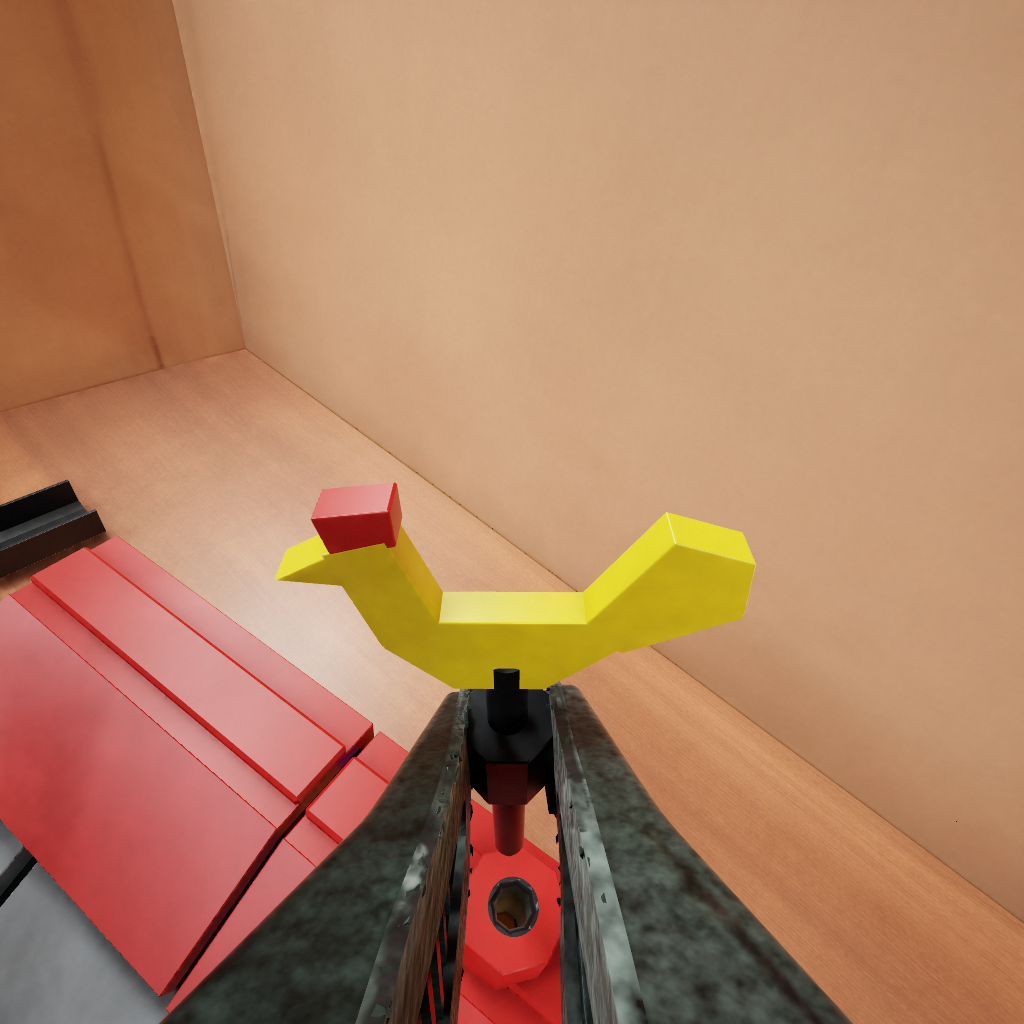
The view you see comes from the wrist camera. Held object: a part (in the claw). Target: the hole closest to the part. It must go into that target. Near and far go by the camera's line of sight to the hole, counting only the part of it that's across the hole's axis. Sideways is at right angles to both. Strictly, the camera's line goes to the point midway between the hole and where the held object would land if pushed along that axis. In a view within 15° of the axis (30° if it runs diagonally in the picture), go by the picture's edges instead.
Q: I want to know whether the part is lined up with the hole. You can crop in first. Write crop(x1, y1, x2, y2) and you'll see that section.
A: crop(410, 750, 620, 960)
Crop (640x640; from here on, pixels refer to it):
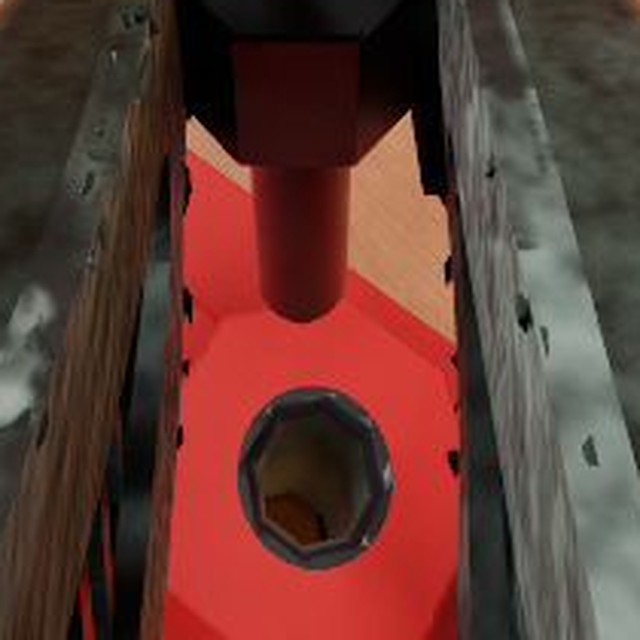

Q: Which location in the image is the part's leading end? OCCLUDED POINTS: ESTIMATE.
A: [302, 305]

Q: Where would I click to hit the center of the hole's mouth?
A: [314, 475]

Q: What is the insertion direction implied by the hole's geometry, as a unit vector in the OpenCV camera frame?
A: [-0.12, 0.73, 0.67]

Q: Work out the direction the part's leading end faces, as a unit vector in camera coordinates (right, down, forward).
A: [0.00, 0.75, 0.66]

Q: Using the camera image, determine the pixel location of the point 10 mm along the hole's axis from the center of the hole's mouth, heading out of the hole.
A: [333, 432]

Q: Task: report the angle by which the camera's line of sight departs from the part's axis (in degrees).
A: 18.3 degrees

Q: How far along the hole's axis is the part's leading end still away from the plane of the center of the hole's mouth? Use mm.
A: 11.7 mm

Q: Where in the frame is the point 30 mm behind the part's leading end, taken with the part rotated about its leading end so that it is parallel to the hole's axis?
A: [365, 123]

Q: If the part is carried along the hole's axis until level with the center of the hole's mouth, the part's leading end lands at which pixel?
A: [283, 361]

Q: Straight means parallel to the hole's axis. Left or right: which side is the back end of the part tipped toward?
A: Left

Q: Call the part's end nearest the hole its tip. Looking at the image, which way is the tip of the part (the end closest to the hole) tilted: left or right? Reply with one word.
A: right

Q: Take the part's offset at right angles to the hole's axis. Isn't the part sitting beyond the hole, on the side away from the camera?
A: Yes
